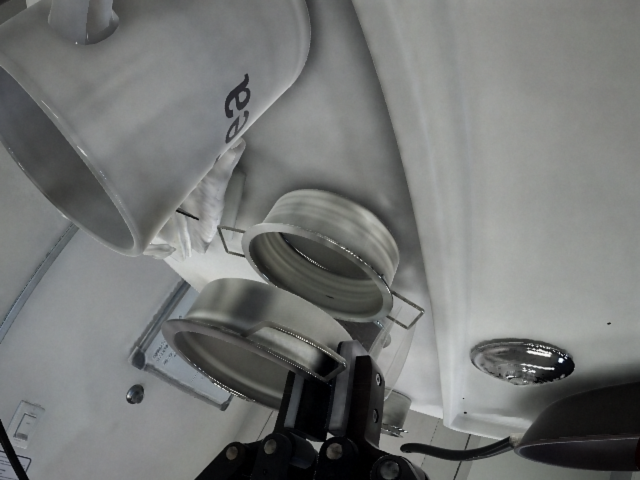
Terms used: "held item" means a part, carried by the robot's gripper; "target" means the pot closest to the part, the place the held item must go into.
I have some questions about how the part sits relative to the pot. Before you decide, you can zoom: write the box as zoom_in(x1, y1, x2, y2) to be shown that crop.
zoom_in(130, 110, 500, 480)
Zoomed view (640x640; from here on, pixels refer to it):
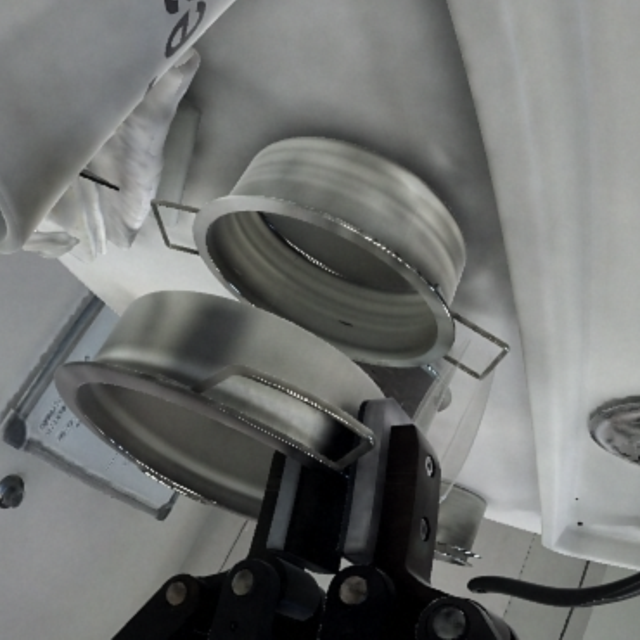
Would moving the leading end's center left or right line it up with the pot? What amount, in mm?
5.0 mm right
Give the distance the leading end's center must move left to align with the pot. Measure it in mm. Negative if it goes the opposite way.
-5.0
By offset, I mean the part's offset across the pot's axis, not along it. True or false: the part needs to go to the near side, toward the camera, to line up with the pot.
False
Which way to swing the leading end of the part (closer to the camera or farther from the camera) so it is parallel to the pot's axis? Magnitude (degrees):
10° closer
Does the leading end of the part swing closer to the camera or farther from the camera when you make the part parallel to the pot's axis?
Closer
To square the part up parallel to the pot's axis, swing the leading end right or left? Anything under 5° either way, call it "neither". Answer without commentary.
neither
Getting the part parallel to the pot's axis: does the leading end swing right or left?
Right
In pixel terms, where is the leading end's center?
(254, 381)
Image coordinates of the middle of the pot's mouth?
(316, 296)
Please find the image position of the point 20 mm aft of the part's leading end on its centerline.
(226, 439)
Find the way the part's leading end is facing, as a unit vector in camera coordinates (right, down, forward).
[0.32, -0.69, 0.65]
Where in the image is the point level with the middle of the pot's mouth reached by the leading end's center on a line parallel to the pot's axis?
(311, 272)
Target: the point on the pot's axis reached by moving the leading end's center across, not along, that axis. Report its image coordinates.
(263, 398)
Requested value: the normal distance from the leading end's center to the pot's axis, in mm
15.7
